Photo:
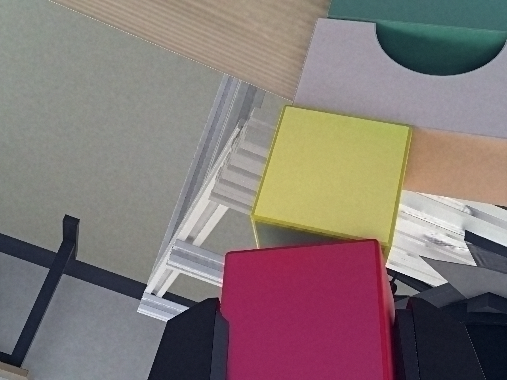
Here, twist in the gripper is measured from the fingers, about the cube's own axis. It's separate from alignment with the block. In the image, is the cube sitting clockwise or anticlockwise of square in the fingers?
anticlockwise
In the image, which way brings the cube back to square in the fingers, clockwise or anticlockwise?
clockwise
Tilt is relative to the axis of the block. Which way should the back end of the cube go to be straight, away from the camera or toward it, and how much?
Away from the camera, 6.7 degrees.
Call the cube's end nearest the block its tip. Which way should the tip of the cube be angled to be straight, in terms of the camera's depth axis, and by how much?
Toward the camera, 6.7°
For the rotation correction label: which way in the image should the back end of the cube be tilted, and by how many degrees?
Left, 12.0°
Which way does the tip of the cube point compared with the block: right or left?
Left
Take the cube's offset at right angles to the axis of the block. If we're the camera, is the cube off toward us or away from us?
toward us
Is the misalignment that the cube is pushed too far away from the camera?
No
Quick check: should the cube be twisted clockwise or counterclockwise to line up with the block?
clockwise
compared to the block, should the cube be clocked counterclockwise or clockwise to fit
clockwise
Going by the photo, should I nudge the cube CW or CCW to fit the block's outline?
Nudge it 12.5° CW.
